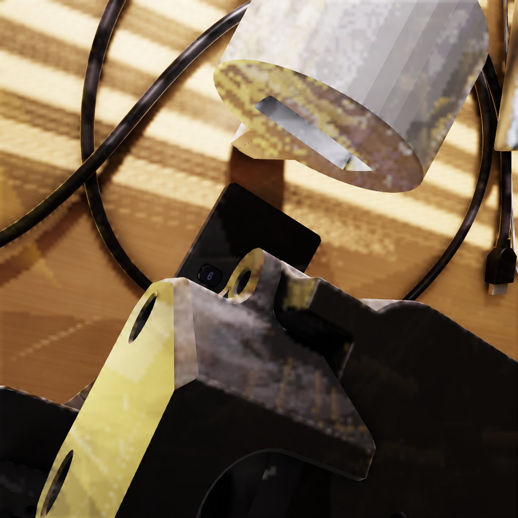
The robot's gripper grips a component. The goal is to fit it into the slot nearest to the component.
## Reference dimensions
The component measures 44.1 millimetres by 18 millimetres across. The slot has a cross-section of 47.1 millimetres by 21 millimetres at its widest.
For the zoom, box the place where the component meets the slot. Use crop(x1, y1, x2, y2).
crop(150, 10, 390, 250)
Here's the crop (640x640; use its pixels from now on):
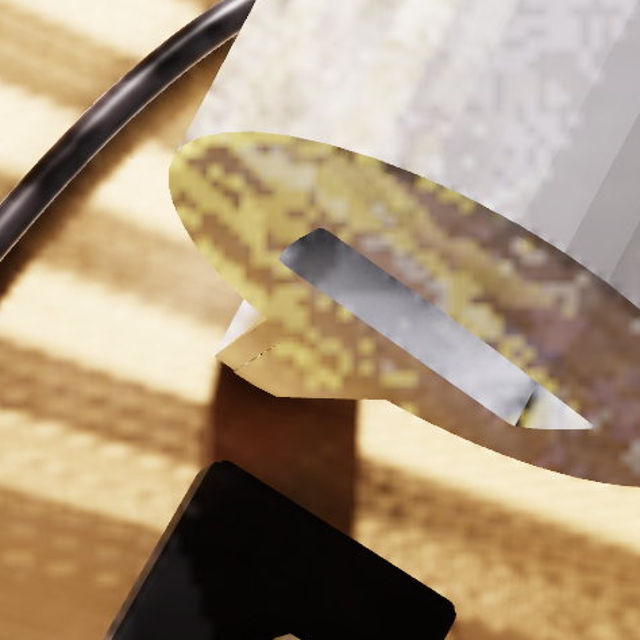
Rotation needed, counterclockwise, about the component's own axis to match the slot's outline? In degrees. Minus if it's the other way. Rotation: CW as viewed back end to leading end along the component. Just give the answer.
-6
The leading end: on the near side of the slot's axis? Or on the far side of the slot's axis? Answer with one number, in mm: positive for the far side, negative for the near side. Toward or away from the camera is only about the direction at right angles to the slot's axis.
17
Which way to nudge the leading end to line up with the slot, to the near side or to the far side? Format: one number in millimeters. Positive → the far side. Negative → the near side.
-17
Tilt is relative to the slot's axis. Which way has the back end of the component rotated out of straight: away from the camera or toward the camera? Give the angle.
Toward the camera, 4°
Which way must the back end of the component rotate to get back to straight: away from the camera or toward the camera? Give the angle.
Away from the camera, 4°
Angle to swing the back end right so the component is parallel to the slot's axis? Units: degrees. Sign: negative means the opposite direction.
1
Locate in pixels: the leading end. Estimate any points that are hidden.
(328, 534)
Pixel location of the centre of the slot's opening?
(434, 340)
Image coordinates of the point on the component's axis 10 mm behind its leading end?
(297, 591)
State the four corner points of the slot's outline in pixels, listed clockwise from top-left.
(268, 254), (324, 224), (601, 428), (518, 430)
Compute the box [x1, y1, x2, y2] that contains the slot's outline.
[268, 224, 601, 430]
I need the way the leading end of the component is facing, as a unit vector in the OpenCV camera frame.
[0.48, -0.87, 0.07]
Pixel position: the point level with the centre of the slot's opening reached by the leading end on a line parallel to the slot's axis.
(415, 372)
